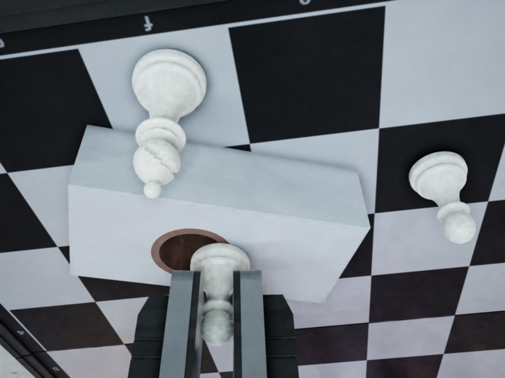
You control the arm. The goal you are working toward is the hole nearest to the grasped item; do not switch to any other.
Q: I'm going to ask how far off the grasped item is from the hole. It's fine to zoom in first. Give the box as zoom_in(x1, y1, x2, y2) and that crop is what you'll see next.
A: zoom_in(140, 198, 320, 378)
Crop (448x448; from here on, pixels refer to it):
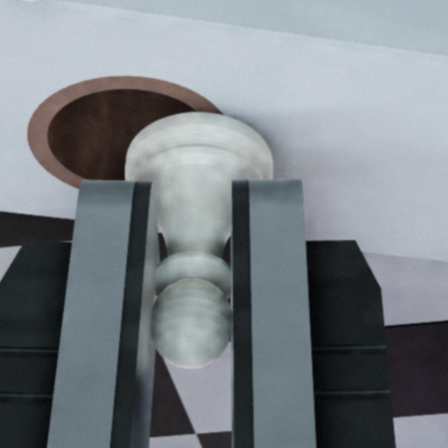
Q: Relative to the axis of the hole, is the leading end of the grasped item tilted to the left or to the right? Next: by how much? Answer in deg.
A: Right, 1°
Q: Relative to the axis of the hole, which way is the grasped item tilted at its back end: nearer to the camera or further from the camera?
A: Nearer
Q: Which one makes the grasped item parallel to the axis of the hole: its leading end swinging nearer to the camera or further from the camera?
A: Nearer
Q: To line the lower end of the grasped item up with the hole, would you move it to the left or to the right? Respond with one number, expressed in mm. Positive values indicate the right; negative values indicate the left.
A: -7.7
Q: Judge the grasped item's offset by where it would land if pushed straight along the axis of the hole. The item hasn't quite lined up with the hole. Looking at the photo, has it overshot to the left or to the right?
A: It has overshot to the right.
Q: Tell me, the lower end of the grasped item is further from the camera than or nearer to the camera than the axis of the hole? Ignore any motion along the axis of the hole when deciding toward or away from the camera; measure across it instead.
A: Further
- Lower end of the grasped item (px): [199, 158]
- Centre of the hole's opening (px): [130, 141]
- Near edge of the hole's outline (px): [131, 89]
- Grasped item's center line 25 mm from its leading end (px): [189, 353]
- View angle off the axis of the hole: 53°
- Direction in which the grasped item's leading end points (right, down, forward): [-0.01, -0.63, 0.77]
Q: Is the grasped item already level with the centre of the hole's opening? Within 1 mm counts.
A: Yes
